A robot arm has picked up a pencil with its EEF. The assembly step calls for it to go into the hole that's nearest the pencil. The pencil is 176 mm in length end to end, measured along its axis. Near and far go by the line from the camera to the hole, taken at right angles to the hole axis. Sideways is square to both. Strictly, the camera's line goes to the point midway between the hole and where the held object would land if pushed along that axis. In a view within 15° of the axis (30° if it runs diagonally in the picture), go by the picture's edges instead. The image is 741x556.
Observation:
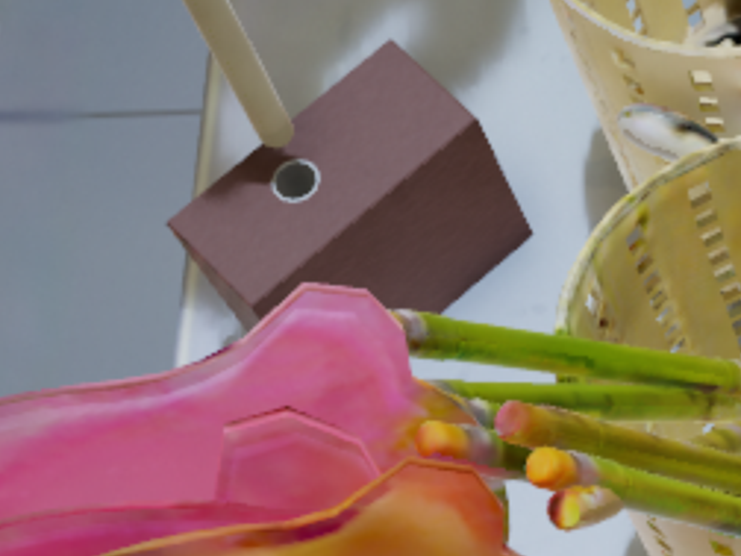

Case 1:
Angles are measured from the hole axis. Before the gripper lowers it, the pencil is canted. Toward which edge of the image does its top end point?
Right
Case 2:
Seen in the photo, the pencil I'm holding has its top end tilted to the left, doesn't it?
No
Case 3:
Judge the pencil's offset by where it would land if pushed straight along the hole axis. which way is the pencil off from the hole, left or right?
right
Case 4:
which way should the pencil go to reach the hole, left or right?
left
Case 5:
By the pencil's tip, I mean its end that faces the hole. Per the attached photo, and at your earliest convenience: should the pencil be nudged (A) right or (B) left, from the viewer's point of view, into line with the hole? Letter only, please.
B
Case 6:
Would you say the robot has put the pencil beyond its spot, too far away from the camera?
Yes
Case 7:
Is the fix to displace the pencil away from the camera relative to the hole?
No
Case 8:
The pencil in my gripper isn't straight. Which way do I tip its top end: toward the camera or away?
Toward the camera.
